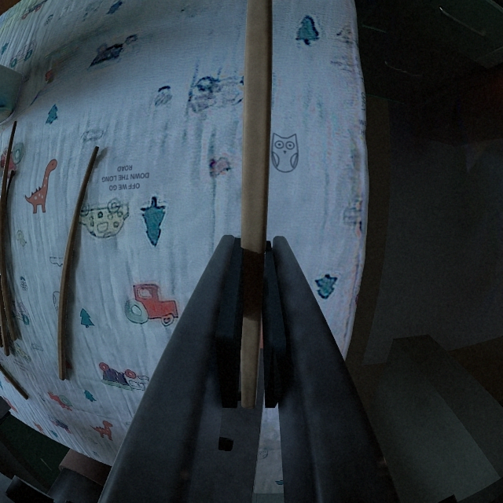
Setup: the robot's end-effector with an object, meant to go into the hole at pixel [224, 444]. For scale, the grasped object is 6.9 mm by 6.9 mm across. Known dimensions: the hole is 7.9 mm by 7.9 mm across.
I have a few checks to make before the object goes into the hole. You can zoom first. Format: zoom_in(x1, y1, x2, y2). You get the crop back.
zoom_in(190, 340, 320, 470)
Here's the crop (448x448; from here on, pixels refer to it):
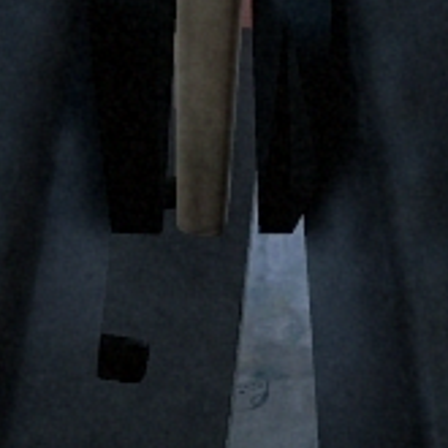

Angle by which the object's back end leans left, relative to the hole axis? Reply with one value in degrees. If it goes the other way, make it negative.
+1

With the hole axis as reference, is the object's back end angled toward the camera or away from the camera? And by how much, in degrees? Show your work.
If it were straight, the object would be seen about 42° from end-on
It's seen about 29° from end-on
Its back end leans 42 - 29 = 13° toward the camera, so its leading end points away from the camera
Answer: toward, 13 degrees

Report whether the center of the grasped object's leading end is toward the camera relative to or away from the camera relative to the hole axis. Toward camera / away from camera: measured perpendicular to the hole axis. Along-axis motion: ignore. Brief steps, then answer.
Leading end at (202, 221), hole at (118, 358)
Gap along the axis ≈ 9.7 mm
Pushed straight in, it lands at (201, 261)
Its miss has a component of 96.2 px away from the camera
Scale that way ≈ 5.24 px/mm
Offset = 96.2 / 5.24 = 18.4 mm
Answer: away

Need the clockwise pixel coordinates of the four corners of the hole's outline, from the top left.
(95, 332), (152, 340), (142, 384), (83, 375)

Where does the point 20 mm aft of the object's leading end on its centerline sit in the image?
(205, 148)

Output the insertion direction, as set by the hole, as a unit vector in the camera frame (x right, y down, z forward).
[-0.02, 0.98, 0.21]

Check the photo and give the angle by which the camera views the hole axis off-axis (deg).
33 degrees

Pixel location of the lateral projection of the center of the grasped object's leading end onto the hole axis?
(115, 320)
